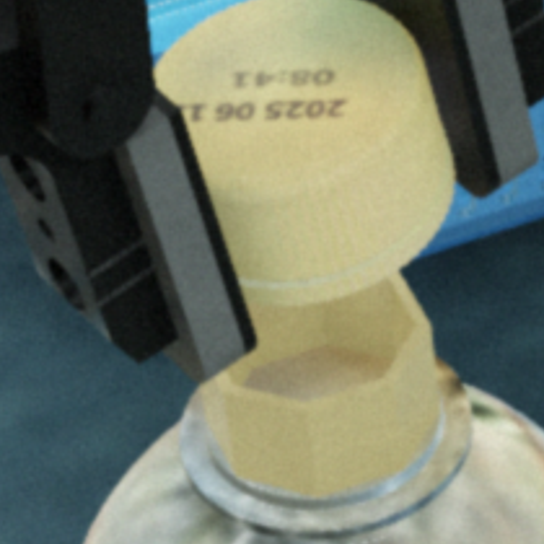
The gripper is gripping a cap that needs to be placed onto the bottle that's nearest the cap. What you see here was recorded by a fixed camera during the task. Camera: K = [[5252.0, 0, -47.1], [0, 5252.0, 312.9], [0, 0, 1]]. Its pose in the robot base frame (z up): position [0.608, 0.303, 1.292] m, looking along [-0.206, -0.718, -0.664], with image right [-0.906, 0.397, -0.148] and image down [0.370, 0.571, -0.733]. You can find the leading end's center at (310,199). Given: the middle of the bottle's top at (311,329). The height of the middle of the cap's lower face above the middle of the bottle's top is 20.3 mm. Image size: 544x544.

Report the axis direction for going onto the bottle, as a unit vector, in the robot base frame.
[0.00, 0.00, -1.00]
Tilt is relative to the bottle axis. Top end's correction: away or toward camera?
away
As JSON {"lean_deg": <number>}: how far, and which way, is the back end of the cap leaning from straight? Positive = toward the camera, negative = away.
{"lean_deg": 3}
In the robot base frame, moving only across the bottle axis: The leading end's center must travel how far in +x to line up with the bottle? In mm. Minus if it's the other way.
+1
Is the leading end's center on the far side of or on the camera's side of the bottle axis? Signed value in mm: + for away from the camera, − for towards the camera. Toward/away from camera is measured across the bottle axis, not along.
-2
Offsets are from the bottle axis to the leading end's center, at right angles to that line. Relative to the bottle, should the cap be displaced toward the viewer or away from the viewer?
Away from the viewer
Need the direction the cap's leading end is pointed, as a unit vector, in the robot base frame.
[-0.12, -0.02, -0.99]
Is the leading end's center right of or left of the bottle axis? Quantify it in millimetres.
right, 2 mm
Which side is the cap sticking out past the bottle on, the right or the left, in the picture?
right
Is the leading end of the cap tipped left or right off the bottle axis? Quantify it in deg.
right, 6 degrees
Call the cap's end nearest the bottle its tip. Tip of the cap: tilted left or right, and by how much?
Right by 6°
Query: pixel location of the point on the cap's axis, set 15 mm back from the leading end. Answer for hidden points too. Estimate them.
(281,98)
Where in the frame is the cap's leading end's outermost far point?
(295,99)
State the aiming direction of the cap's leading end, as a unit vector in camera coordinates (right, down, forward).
[0.25, 0.67, 0.70]
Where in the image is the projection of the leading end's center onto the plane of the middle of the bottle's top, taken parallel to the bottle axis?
(329,340)
